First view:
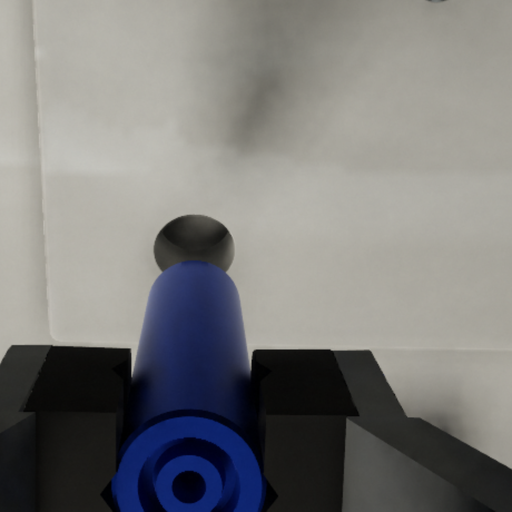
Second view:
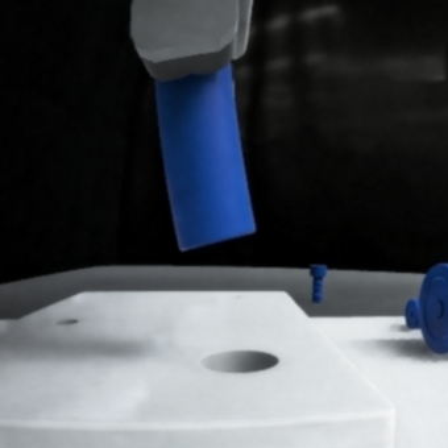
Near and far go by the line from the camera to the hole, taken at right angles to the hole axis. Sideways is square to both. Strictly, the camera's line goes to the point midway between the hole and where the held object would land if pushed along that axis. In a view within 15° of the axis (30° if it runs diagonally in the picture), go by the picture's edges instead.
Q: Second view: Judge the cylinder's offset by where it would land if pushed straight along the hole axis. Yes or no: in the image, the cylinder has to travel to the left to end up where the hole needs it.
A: No
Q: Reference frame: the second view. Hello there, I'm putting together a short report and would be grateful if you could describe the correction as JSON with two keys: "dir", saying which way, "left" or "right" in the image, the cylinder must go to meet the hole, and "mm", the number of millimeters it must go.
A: {"dir": "right", "mm": 4.5}
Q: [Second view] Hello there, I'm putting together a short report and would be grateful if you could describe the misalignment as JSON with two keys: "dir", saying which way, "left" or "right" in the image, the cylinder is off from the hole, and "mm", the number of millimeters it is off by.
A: {"dir": "left", "mm": 4.5}
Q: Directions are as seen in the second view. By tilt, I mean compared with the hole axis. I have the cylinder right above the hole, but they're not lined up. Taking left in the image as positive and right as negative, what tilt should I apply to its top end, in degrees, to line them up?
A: -15°
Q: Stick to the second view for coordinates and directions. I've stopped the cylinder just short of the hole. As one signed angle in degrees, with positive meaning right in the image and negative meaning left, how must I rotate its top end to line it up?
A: 15°
